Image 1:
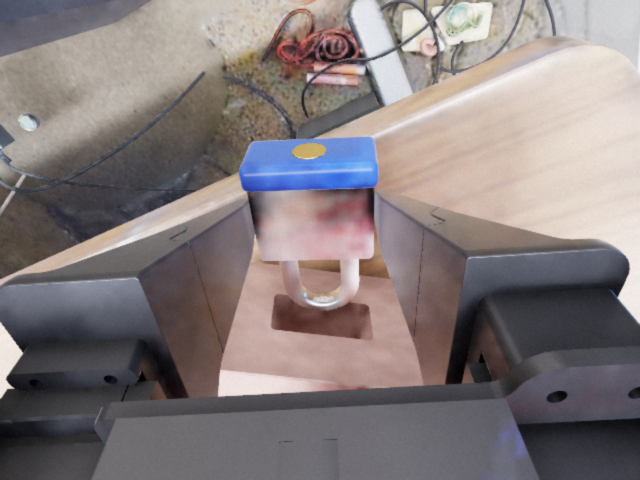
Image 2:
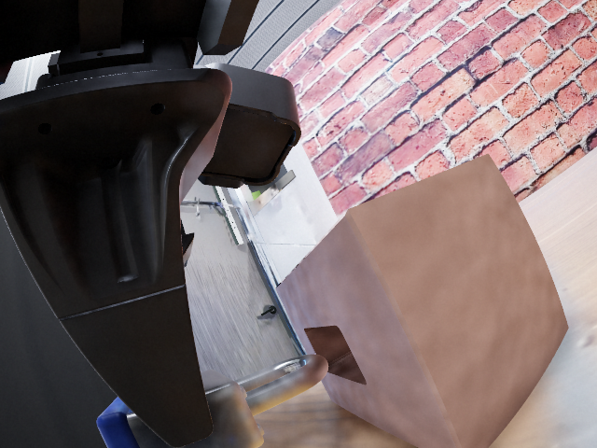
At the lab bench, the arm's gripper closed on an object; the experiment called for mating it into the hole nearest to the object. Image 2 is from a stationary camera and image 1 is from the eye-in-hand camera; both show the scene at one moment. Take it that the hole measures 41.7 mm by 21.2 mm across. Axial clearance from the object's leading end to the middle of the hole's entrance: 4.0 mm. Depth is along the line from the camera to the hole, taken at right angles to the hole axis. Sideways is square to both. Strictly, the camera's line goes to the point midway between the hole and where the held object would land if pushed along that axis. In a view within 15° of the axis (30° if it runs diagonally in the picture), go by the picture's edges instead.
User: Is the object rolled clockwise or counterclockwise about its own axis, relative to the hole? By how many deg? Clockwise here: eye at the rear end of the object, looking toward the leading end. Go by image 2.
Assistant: clockwise, 2°
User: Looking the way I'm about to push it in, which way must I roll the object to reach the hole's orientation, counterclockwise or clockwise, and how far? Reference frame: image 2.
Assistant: Counterclockwise, 2°.
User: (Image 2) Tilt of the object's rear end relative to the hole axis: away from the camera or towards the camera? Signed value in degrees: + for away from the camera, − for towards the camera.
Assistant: -13
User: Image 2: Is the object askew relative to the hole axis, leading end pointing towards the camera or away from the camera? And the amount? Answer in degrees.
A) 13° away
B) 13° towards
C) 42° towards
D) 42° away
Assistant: A
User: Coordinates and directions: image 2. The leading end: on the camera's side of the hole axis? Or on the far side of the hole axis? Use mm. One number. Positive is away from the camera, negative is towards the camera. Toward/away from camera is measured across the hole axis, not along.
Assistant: -0.1
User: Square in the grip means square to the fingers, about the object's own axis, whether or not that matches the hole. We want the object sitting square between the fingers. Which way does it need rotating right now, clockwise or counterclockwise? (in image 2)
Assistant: It needs rotating counterclockwise, by 4°.
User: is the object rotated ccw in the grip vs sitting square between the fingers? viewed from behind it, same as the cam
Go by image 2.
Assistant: no
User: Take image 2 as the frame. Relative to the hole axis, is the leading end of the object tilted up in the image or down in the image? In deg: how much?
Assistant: down, 1°
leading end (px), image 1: (323, 308)
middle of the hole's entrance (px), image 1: (322, 316)
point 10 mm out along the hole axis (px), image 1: (326, 298)
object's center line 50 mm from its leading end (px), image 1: (314, 206)
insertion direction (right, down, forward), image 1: [-0.15, 0.82, 0.55]
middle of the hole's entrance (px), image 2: (330, 352)
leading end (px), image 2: (321, 359)
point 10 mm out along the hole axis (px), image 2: (305, 366)
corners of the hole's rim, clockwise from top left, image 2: (303, 328), (337, 325), (368, 386), (324, 371)
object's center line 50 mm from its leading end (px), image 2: (184, 417)
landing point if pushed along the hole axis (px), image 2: (330, 354)
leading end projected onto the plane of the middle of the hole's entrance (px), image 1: (321, 315)
